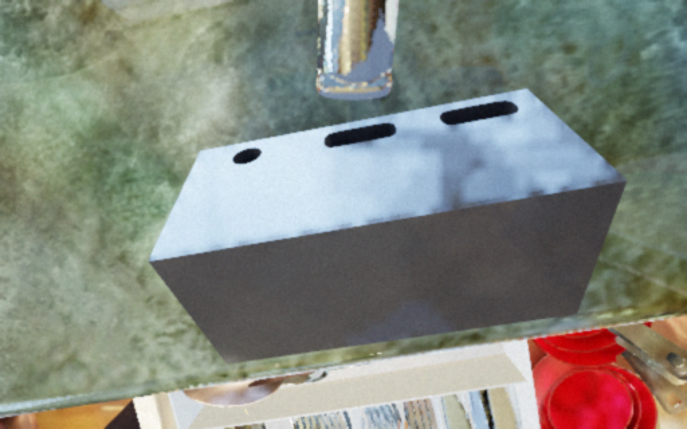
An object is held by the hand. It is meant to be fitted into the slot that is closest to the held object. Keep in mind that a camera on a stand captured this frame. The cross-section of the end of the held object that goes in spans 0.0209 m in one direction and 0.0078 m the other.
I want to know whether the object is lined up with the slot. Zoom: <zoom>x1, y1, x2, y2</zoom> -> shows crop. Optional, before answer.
<zoom>270, 0, 470, 200</zoom>
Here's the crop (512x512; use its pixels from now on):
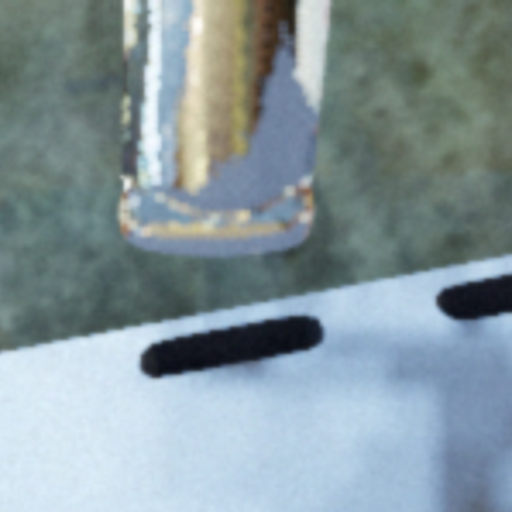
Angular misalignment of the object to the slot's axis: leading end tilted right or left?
Left
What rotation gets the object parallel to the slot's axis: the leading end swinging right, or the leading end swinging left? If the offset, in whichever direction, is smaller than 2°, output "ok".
Right
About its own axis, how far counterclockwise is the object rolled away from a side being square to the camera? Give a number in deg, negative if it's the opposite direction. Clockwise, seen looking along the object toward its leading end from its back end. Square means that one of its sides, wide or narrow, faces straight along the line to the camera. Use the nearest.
8
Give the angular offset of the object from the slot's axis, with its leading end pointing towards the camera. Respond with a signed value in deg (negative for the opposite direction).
-7
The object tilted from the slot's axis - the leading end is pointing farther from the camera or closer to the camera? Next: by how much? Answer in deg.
7° farther
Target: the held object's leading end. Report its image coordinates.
(215, 246)
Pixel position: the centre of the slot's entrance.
(230, 345)
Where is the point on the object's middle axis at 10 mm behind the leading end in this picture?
(220, 156)
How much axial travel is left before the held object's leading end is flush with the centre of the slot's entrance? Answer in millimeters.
12 mm
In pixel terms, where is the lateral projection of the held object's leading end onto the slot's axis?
(213, 245)
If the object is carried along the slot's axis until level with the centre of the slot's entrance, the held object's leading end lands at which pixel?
(232, 346)
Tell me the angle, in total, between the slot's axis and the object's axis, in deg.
14
